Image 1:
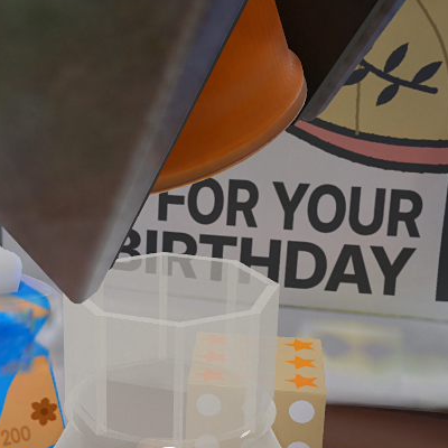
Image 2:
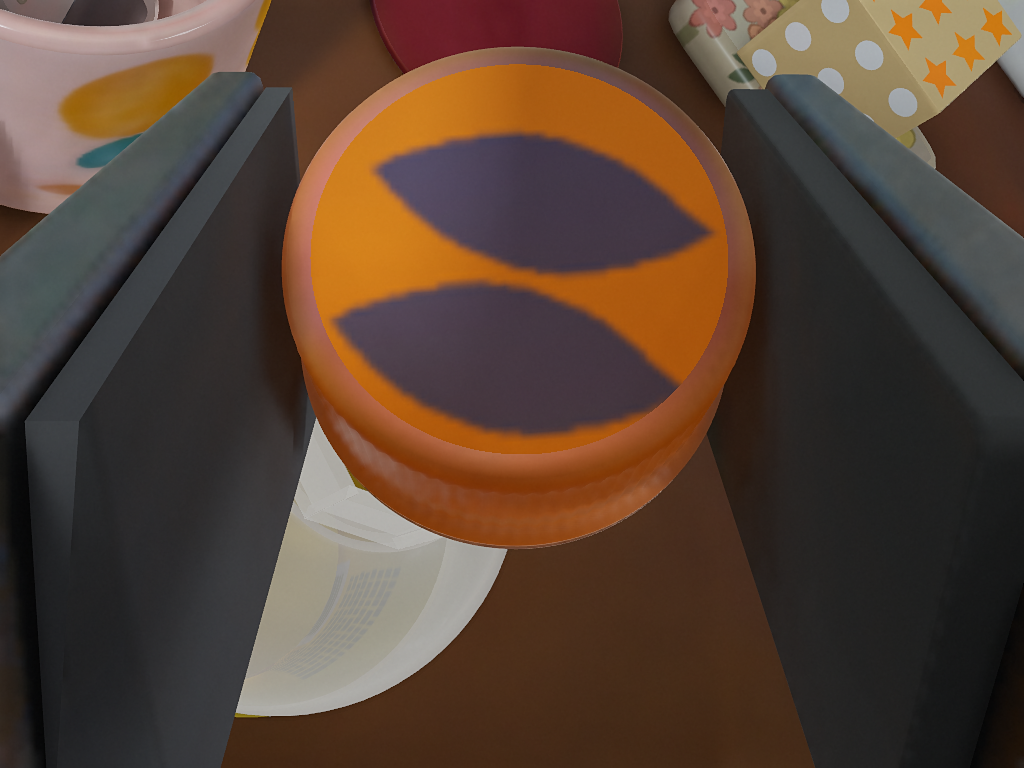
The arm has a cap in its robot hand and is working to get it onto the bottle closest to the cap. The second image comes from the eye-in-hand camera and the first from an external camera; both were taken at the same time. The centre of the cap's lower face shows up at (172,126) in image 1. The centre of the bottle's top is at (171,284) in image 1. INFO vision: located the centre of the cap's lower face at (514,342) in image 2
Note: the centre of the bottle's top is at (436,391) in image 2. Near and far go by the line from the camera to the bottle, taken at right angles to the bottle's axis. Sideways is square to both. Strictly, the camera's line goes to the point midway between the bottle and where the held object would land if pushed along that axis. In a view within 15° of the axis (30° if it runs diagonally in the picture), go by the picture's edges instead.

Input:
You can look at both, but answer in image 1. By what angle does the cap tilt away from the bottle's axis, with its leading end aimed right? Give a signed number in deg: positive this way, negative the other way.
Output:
+18
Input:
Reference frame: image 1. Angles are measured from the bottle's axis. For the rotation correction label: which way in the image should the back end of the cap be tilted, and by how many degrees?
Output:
Right, 18°
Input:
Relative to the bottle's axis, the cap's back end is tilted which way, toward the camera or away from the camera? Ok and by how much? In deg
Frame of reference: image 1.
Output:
14 degrees toward
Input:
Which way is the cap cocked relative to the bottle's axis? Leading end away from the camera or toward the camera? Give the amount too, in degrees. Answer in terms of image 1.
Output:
14 degrees away
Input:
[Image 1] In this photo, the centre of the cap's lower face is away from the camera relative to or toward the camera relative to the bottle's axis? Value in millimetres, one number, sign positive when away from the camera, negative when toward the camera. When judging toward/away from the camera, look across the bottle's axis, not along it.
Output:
-1
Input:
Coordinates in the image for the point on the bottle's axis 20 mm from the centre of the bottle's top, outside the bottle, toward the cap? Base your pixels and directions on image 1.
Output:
(175,135)
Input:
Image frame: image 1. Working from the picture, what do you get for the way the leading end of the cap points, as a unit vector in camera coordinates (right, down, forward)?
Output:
[0.34, 0.80, 0.50]
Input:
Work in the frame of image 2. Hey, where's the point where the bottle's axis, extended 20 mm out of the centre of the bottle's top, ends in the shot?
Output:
(518,342)
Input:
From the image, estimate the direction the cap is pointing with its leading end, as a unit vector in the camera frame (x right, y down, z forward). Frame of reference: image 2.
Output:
[-0.02, 0.26, 0.96]
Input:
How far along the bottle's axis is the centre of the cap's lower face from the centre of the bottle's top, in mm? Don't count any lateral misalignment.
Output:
21 mm
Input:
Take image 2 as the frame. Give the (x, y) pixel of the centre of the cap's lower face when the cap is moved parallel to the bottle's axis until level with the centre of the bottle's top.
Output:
(427,394)
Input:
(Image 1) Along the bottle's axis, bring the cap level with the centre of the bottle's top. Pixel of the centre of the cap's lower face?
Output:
(168,287)
